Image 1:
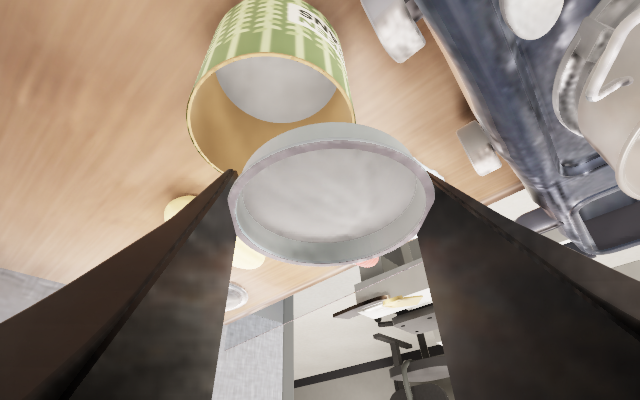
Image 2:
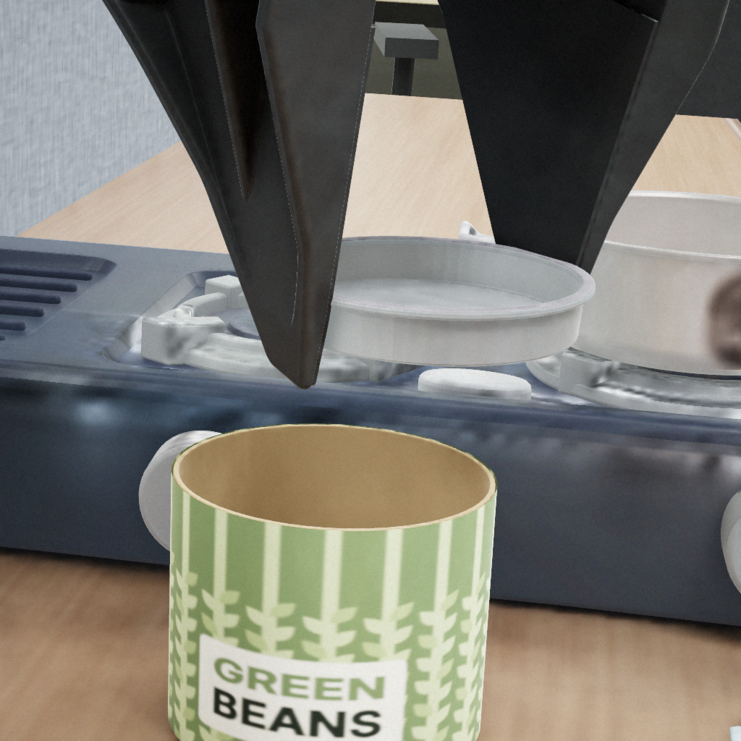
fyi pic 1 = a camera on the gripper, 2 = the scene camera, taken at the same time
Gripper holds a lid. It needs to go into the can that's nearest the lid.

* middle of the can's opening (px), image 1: [273, 134]
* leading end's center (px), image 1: [329, 193]
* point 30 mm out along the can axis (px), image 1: [270, 194]
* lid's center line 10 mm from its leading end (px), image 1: [331, 217]
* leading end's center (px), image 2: [427, 325]
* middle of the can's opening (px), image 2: [334, 472]
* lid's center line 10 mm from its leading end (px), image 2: [430, 275]
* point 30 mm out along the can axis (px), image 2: [342, 322]
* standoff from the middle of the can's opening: 27.9 mm
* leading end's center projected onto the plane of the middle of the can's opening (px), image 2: [418, 460]
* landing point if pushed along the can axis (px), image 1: [323, 139]

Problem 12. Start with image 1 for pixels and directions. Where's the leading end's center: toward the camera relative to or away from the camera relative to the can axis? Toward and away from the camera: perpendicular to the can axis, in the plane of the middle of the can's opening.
away

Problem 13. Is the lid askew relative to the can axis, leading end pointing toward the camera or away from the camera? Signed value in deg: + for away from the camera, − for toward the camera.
-1

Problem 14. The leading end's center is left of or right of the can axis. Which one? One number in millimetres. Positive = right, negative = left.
19.2

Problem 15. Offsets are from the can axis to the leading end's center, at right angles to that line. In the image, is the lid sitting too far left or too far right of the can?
Right

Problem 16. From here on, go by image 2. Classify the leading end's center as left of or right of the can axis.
right
